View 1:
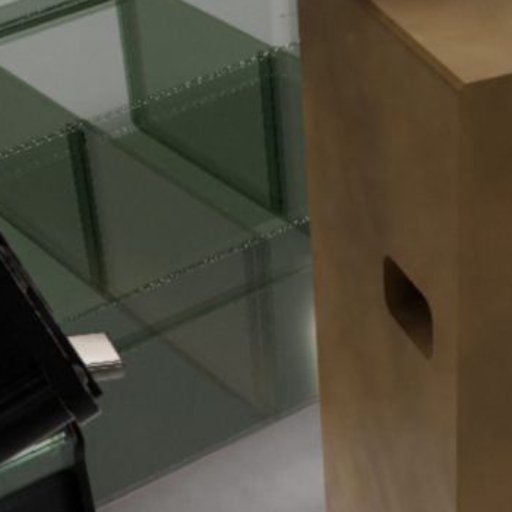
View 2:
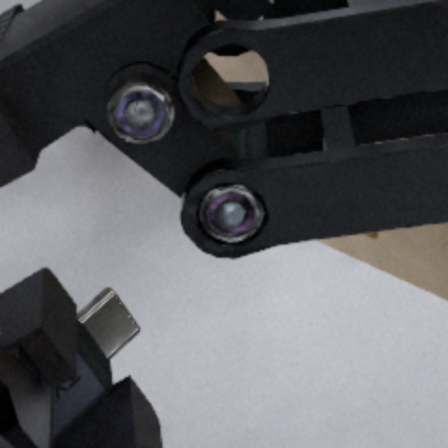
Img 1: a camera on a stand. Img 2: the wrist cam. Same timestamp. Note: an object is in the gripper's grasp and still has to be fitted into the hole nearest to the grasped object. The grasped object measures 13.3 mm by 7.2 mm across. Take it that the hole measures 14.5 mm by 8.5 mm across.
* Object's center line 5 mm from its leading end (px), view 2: (98, 332)
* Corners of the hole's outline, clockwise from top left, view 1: (382, 247), (432, 306), (432, 367), (384, 306)
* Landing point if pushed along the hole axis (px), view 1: (390, 283)
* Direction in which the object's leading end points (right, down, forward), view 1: [0.93, -0.13, 0.34]

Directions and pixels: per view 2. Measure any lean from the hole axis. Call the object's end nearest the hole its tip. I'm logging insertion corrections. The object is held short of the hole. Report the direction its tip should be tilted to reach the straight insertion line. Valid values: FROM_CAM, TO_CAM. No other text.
TO_CAM

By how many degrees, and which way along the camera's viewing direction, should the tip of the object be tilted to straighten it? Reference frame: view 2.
8° toward the camera
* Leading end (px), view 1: (115, 353)

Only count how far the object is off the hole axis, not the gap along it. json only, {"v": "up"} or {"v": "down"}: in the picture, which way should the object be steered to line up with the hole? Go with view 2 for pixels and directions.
{"v": "down"}
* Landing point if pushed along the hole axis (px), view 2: (332, 163)
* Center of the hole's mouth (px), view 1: (407, 306)
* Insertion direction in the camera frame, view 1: [0.95, -0.25, 0.19]
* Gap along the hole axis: 35.1 mm

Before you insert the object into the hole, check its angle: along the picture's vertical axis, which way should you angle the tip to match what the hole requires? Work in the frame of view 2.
Down

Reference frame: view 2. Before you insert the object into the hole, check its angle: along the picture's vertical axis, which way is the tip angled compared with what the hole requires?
Up
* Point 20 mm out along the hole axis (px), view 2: (230, 275)
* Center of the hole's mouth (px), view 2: (346, 194)

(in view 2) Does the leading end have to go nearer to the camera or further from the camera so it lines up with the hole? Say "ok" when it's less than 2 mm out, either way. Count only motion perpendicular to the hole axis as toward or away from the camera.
Further

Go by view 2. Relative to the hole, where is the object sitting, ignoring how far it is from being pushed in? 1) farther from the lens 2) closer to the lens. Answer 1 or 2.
2

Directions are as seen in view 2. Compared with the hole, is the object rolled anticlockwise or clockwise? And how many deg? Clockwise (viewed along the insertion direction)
Clockwise, 2°
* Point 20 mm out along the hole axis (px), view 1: (250, 347)
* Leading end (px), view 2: (124, 308)
